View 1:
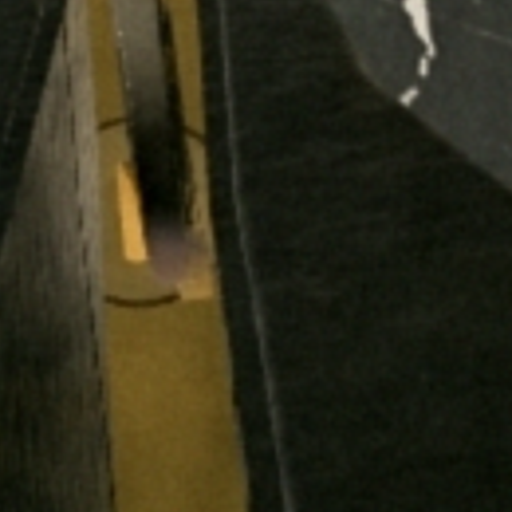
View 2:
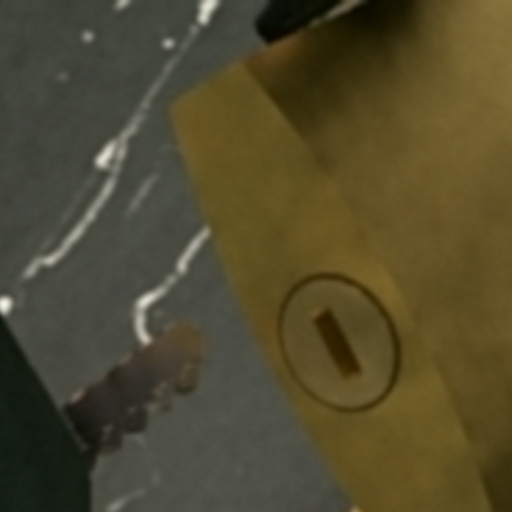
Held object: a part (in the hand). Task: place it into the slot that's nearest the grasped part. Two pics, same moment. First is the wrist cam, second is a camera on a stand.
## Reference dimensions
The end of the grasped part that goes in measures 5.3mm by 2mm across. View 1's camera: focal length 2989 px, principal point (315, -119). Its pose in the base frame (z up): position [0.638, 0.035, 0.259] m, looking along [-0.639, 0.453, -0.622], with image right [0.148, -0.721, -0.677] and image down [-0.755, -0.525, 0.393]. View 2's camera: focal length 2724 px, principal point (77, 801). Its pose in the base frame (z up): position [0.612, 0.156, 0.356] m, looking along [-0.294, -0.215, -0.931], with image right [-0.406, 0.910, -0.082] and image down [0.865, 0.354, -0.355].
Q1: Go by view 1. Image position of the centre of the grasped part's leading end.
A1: (195, 273)
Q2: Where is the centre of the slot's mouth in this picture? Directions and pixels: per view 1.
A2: (140, 209)
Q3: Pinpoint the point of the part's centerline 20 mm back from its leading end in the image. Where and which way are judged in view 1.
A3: (170, 166)
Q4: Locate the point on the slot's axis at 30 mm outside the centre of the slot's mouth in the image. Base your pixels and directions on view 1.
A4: (94, 94)
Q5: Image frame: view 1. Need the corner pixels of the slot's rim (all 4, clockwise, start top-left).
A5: (115, 162), (153, 157), (165, 258), (126, 263)
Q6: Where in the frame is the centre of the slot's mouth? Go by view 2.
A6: (337, 344)
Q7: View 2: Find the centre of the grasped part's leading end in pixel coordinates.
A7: (195, 336)
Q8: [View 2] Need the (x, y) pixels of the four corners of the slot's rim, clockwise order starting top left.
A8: (308, 315), (328, 305), (365, 372), (345, 383)
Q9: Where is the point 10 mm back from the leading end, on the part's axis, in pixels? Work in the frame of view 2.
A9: (125, 392)
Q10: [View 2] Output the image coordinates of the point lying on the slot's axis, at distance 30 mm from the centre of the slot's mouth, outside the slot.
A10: (114, 484)
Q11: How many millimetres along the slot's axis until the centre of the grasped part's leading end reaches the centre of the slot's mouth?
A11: 10.8 mm
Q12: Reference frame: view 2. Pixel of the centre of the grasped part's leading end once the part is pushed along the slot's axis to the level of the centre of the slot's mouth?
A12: (272, 291)
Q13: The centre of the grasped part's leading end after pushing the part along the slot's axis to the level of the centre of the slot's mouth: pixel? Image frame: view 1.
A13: (205, 305)
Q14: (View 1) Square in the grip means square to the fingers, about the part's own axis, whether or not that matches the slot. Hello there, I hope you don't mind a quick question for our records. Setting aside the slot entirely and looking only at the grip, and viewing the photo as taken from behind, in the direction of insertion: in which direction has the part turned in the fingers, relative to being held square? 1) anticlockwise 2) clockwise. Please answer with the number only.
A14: 1
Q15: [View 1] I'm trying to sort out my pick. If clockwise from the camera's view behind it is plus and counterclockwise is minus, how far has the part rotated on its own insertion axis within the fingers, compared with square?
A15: -5°
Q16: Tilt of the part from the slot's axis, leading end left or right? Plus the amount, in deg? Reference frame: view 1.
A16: 0°
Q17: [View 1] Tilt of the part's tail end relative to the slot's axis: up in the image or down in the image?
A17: Up
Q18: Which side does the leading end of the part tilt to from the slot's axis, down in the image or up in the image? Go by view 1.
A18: Down
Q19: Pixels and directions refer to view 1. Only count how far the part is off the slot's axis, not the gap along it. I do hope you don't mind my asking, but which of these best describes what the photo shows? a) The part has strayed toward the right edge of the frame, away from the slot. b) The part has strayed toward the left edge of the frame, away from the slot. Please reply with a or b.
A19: a
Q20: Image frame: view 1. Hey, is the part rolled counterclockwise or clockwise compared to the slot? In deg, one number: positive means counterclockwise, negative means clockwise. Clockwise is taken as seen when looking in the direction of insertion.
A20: 2
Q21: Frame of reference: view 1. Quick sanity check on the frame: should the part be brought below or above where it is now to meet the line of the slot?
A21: Above
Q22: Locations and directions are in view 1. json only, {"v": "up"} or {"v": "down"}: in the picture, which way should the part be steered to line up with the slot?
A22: {"v": "up"}
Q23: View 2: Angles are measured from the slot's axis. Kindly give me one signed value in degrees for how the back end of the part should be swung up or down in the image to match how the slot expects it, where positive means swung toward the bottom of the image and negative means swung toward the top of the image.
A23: -5°
